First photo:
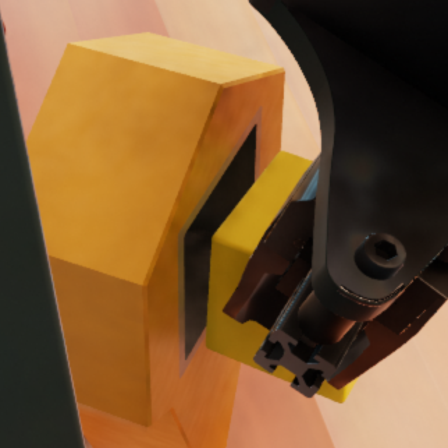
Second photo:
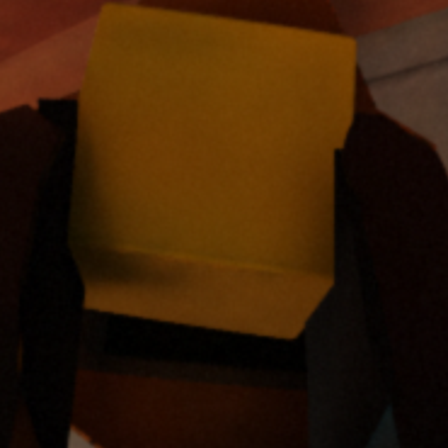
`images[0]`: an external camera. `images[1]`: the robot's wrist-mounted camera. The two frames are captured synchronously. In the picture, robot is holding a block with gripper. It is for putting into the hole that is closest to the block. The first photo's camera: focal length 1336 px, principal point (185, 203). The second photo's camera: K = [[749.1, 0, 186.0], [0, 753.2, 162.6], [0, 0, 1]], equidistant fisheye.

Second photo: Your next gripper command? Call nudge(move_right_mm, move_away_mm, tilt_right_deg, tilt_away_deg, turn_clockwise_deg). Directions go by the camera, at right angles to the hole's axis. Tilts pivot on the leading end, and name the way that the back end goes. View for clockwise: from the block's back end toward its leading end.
nudge(1.6, -2.3, -4, 0, -3)
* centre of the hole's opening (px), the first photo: (220, 241)
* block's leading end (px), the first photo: (241, 248)
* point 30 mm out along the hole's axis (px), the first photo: (370, 287)
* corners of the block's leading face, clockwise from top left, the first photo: (280, 147), (269, 257), (203, 348), (210, 236)
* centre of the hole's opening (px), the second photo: (215, 246)
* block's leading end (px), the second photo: (202, 223)
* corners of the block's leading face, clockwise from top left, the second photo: (117, 116), (315, 146), (296, 341), (77, 307)
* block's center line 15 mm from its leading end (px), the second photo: (207, 181)
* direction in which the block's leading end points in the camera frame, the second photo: [-0.02, 0.41, 0.91]
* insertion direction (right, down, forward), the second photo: [0.05, 0.40, 0.91]
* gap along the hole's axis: 4 mm
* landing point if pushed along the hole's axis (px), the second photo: (202, 232)
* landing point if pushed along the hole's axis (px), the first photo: (224, 242)
